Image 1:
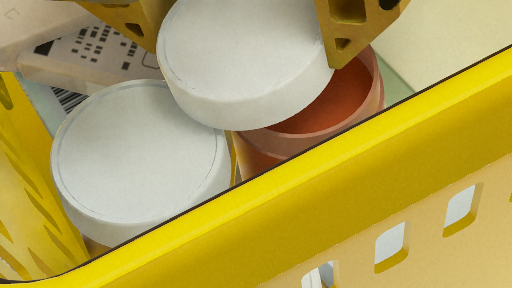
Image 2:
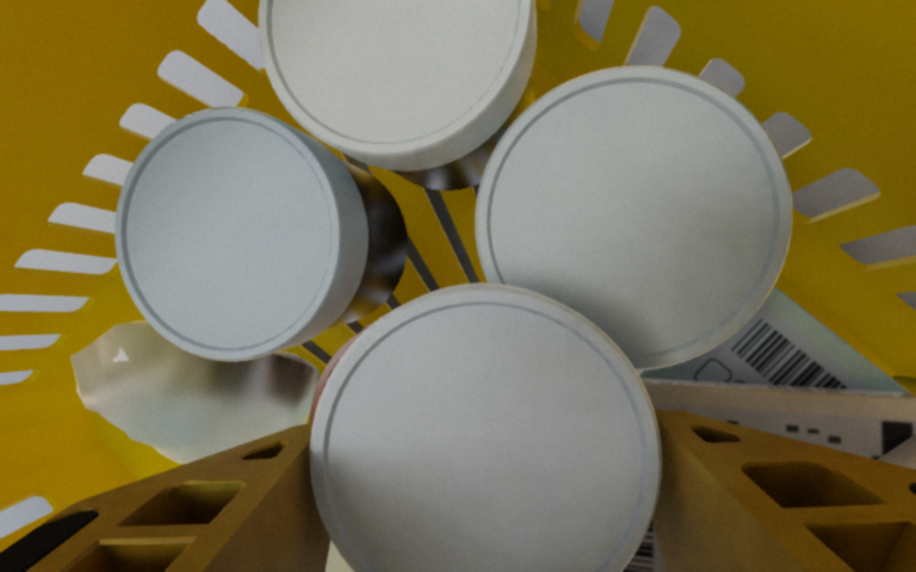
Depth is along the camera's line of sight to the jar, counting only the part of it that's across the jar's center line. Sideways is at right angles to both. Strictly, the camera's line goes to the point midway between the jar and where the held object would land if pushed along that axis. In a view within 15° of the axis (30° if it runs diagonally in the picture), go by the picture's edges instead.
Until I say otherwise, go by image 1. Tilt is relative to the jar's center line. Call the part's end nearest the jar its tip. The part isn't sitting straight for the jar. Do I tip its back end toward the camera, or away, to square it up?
Toward
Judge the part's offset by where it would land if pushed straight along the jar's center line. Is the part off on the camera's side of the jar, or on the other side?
the other side
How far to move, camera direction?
2.6 mm toward the camera.
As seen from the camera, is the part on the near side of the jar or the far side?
far
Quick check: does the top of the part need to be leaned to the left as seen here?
No.
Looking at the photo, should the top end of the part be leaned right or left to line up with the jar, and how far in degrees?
Right, 7°
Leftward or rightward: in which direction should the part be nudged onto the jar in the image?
Rightward
